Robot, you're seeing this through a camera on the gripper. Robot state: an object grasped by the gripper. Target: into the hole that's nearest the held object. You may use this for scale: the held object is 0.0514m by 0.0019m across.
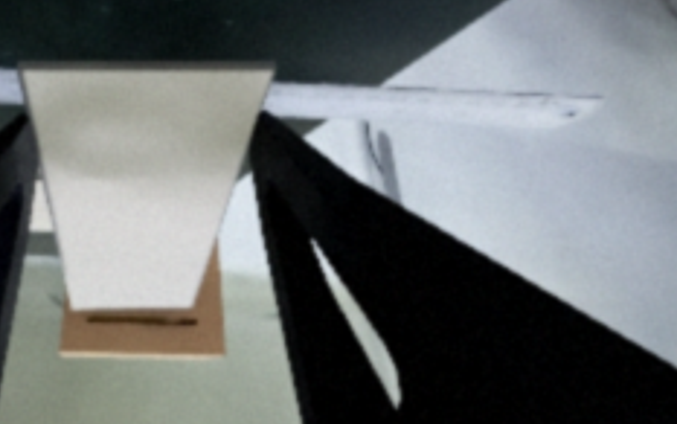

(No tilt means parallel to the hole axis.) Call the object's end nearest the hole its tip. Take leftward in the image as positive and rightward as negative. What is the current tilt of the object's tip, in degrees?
-3.5°
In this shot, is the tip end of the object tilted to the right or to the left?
It's tilted to the right.
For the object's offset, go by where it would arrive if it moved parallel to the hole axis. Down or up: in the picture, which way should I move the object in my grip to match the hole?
down
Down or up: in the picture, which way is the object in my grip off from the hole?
up
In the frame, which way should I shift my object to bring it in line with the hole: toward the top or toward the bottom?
bottom
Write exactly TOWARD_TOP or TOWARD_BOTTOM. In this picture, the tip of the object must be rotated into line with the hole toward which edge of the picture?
TOWARD_TOP
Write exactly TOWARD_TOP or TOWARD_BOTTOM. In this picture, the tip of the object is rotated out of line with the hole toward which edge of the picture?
TOWARD_BOTTOM
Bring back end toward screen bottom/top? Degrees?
Toward screen bottom, 8.8°
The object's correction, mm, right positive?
8 mm
